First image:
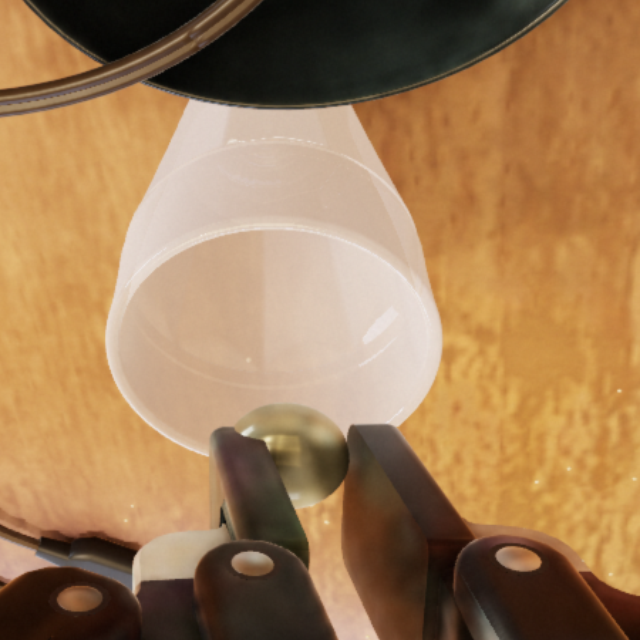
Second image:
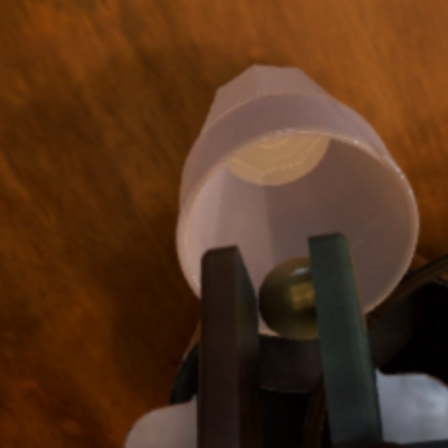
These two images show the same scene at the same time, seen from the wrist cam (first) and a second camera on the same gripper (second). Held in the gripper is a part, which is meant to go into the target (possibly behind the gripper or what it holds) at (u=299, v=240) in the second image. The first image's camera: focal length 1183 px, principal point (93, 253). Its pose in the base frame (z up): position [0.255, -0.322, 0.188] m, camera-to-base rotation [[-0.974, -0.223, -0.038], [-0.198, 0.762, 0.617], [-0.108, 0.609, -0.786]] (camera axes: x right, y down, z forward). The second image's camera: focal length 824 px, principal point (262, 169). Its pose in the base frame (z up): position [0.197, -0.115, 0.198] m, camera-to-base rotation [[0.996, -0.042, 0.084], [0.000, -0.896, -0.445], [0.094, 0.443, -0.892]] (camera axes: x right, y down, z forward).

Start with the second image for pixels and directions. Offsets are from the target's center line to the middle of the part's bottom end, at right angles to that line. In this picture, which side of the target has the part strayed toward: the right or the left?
It has strayed toward the left.
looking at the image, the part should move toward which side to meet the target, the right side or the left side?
the right side
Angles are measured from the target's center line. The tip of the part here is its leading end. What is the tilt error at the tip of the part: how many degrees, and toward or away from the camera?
3° toward the camera
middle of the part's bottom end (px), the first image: (286, 439)
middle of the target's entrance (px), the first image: (271, 354)
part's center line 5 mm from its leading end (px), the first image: (286, 464)
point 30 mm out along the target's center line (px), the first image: (273, 507)
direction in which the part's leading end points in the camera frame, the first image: [0.13, -0.57, 0.81]
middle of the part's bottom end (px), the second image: (300, 287)
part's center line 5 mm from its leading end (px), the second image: (305, 304)
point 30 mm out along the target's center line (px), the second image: (321, 329)
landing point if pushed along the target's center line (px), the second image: (289, 241)
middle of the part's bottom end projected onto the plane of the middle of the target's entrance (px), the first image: (283, 357)
